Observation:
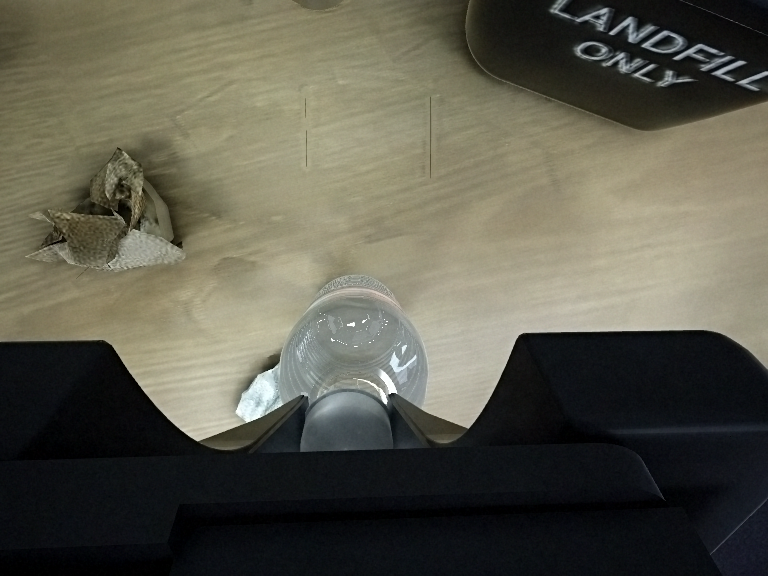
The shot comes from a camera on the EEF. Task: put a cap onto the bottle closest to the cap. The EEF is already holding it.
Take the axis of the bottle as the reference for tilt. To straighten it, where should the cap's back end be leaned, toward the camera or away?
It should be leaned toward the camera.
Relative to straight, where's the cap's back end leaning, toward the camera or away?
It's leaning away from the camera.
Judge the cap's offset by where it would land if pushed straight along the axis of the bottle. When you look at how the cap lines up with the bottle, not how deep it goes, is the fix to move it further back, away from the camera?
No
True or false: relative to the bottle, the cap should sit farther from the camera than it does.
False
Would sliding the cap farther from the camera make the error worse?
Yes
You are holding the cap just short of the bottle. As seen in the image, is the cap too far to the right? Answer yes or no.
No
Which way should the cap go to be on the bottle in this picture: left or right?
right
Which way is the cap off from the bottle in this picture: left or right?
left
